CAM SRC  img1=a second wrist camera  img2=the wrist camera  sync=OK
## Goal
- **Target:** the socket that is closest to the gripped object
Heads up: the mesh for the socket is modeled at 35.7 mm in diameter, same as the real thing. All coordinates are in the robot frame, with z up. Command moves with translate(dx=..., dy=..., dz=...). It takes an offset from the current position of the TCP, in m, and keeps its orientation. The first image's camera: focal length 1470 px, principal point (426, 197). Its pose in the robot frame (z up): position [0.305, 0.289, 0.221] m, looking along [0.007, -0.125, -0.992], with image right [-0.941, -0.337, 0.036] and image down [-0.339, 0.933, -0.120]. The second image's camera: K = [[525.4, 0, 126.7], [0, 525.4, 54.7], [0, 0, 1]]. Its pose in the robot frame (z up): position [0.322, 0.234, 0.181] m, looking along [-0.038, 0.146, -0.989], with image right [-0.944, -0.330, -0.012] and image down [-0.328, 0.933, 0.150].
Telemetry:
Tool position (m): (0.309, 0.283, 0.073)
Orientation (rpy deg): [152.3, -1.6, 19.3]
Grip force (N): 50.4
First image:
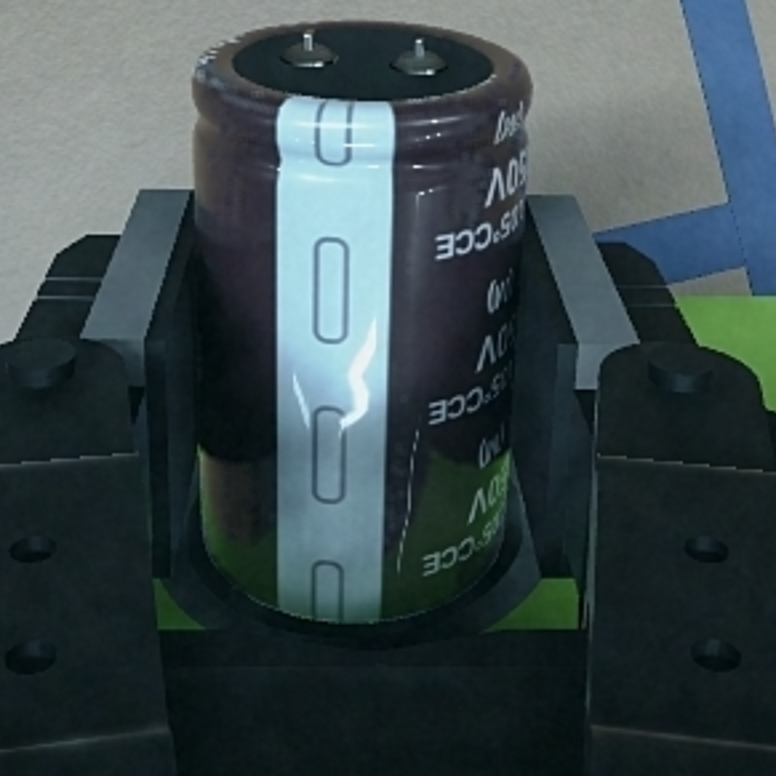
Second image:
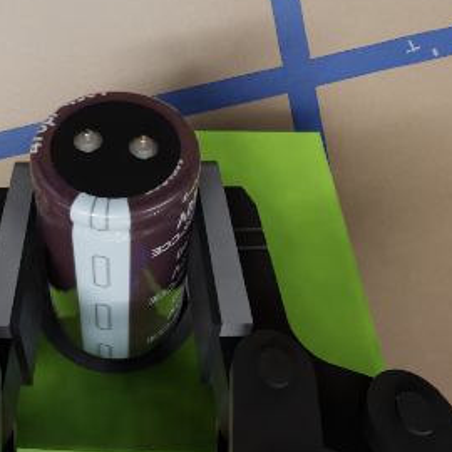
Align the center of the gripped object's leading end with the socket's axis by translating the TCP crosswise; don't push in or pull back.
translate(dx=0.001, dy=-0.002, dz=-0.004)
